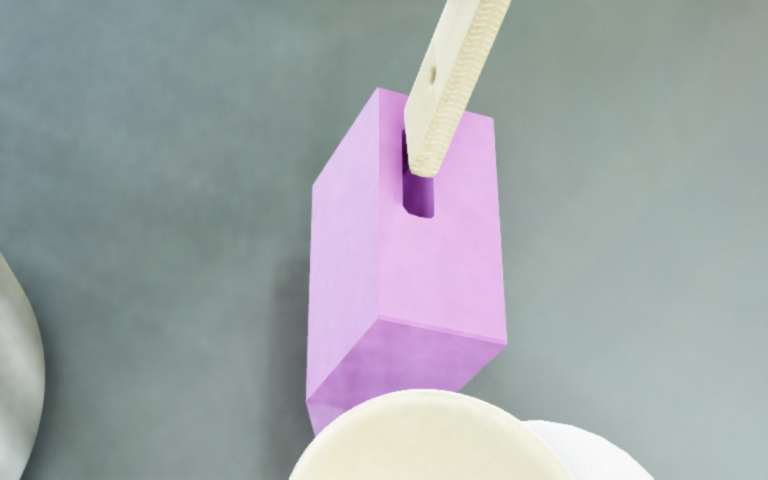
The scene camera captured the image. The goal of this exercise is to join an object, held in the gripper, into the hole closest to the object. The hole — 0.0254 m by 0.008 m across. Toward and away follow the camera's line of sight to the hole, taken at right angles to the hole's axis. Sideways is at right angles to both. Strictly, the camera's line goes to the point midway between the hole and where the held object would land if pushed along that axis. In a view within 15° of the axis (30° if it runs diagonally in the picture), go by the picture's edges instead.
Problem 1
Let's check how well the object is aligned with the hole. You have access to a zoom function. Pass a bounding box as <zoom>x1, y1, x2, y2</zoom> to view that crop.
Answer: <zoom>290, 0, 600, 310</zoom>
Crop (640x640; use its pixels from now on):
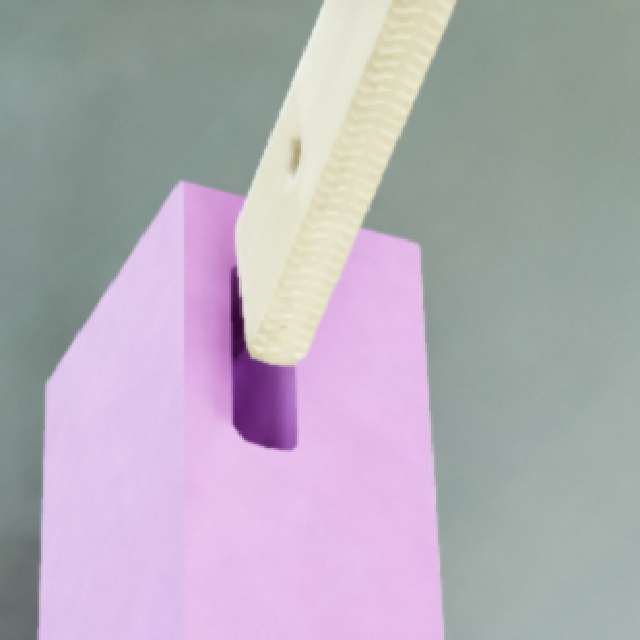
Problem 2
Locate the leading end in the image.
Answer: (263, 303)
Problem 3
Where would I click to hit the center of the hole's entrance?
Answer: (263, 355)
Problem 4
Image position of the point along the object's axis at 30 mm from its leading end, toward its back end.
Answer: (354, 97)
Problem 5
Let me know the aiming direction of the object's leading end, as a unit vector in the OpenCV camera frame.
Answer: [-0.30, 0.67, 0.68]
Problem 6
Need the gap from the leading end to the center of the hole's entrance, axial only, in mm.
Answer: 8.5 mm
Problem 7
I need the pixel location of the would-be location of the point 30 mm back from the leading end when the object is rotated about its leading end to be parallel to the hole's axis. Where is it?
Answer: (382, 143)
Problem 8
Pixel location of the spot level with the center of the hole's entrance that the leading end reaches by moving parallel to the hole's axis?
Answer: (232, 344)
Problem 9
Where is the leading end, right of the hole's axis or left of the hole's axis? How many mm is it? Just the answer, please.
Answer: left, 3.6 mm
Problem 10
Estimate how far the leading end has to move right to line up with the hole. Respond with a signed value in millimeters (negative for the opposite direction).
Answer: +3.6
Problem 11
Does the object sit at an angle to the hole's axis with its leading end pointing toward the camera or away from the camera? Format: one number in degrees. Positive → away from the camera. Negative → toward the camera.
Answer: -7
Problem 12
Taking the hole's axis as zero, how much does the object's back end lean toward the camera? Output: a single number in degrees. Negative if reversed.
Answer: -7
